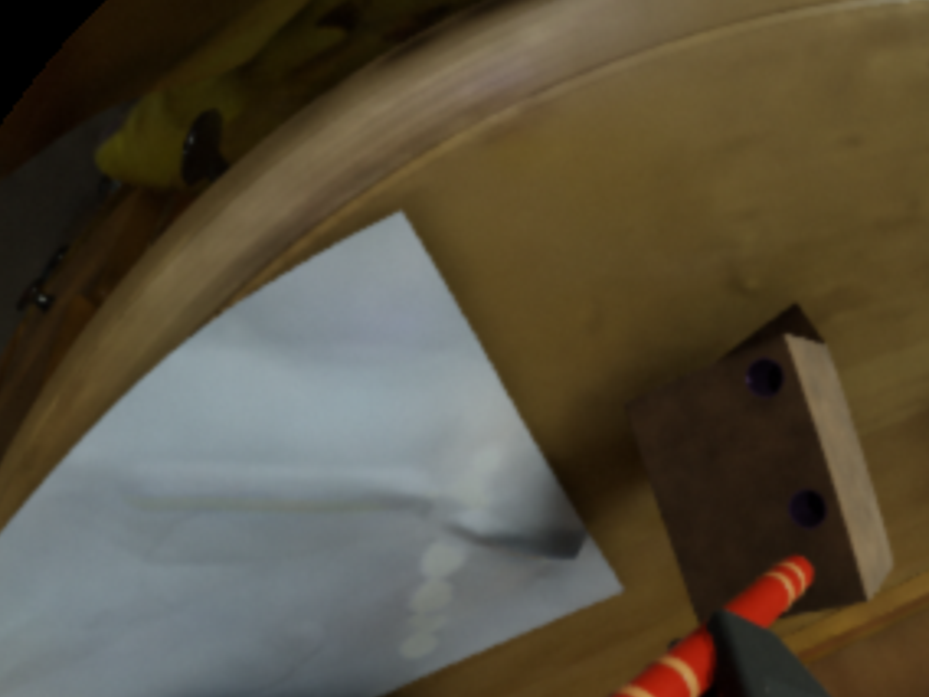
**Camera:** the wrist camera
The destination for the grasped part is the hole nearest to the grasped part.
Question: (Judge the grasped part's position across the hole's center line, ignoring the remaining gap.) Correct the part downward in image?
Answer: No
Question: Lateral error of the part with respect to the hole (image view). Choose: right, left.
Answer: Right
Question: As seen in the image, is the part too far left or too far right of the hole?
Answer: Too far right
